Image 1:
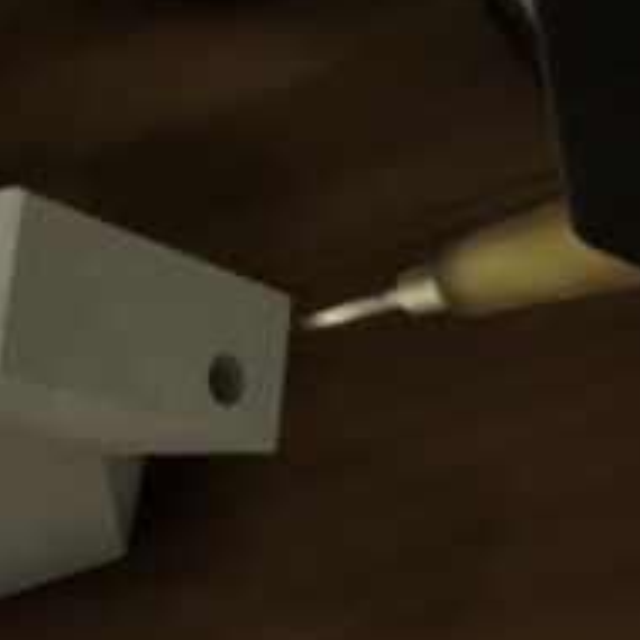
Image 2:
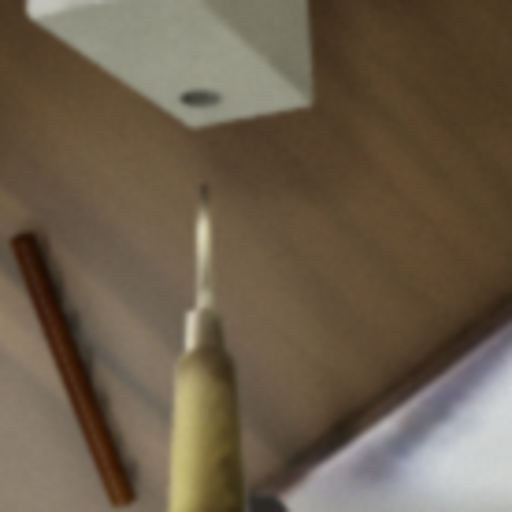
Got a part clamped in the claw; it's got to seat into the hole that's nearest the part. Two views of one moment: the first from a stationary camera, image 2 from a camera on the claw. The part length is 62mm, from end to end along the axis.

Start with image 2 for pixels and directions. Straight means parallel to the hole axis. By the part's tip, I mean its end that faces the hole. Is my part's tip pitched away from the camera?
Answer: Yes.
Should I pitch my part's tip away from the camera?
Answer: No.
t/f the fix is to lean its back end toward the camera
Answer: false
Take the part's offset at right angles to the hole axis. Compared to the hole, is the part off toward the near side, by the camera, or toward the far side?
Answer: Toward the near side, 6.9 mm.
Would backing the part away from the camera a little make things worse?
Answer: No
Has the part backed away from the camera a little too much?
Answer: No
